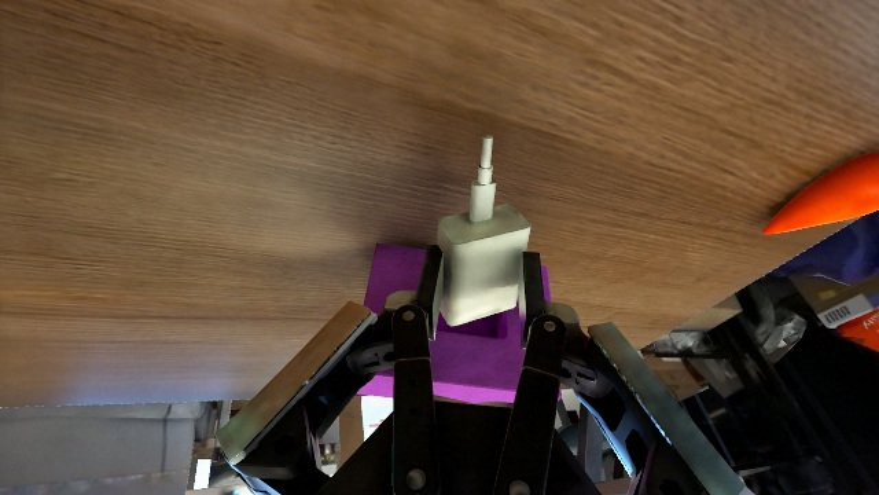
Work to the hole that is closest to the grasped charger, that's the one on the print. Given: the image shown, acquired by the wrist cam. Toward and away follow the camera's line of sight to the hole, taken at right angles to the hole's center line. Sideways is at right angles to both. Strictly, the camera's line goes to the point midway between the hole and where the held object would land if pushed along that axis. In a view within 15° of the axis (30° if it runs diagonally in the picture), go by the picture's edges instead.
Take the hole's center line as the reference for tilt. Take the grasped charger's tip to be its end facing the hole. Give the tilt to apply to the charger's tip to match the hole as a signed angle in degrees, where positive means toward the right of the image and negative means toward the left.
-11°
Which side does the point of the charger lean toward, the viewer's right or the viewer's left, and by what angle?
The viewer's right, 11°
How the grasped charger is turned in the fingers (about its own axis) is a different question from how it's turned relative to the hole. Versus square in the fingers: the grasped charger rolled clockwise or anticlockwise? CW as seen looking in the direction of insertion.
Anticlockwise
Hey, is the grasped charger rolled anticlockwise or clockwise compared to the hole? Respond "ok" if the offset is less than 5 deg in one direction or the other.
Anticlockwise
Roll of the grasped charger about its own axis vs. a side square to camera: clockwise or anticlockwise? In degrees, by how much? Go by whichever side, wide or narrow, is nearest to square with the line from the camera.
31 deg anticlockwise
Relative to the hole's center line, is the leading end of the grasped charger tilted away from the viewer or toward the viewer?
Toward
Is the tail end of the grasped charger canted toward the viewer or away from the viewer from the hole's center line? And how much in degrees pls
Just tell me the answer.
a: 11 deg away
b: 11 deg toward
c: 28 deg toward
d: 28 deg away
a
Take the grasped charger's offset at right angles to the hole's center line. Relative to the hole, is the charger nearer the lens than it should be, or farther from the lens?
Nearer
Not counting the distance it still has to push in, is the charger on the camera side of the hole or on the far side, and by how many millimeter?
On the camera side, 3.4 mm.
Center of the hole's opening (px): (471, 316)
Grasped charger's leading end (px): (474, 316)
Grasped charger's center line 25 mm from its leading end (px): (477, 278)
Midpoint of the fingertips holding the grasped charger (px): (481, 261)
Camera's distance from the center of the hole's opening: 22.6 cm
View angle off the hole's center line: 31 deg
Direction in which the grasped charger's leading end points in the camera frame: [-0.02, 0.80, 0.61]
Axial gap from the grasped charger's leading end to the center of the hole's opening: 6.8 mm
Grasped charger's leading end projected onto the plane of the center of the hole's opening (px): (471, 322)
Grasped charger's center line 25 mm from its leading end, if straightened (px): (485, 289)
